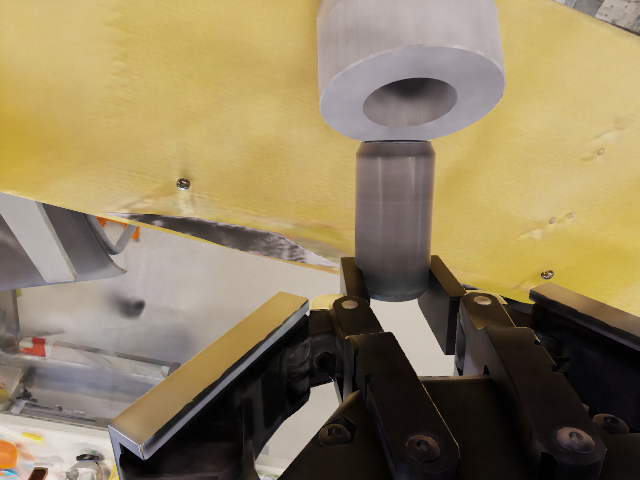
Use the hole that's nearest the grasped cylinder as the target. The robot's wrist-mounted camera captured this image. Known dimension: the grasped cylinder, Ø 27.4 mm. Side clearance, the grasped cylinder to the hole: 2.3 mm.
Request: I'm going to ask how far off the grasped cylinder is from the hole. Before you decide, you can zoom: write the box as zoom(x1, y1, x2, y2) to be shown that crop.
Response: zoom(180, 40, 530, 390)
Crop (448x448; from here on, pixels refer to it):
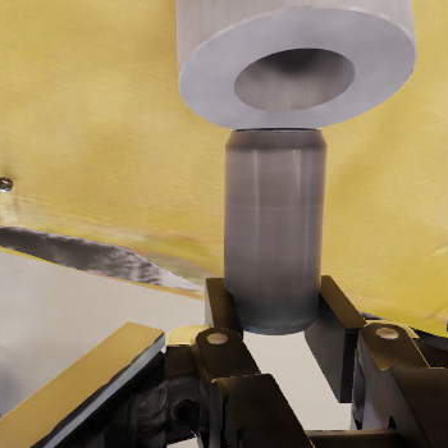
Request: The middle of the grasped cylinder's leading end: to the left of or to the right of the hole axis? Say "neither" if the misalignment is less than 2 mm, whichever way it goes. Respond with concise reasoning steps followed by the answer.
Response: Leading end at [275, 129], hole at [293, 83]
Gap along the axis ≈ 13.0 mm
Pushed straight in, it lands at [272, 85]
Its miss has a component of 20.8 px left
Scale that way ≈ 3.78 px/mm
Offset = 20.8 / 3.78 = 5.5 mm
Final answer: Left
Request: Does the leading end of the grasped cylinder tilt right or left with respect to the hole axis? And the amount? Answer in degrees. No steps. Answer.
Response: 6 deg right
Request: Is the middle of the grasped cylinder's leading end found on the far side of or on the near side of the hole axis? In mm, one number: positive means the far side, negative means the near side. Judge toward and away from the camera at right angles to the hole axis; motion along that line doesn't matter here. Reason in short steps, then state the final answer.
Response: Leading end at [275, 129], hole at [293, 83]
Gap along the axis ≈ 13.0 mm
Pushed straight in, it lands at [272, 85]
Its miss has a component of 0.2 px to the far side
Scale that way ≈ 1.9 px/mm
Offset = 0.2 / 1.9 = 0.1 mm
Final answer: 0.1
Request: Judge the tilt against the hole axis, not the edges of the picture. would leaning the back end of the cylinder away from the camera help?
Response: no
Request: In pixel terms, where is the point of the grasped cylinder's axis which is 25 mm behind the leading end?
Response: [273, 221]
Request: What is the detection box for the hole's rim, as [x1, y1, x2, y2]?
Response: [234, 48, 354, 111]
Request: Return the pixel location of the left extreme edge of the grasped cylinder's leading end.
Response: [229, 130]
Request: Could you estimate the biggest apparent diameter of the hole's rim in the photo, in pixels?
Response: 122
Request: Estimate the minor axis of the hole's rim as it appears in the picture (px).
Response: 61
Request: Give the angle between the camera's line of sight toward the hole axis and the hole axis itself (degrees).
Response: 60
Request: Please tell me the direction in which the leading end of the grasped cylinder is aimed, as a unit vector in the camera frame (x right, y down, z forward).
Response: [-0.02, -0.96, -0.27]
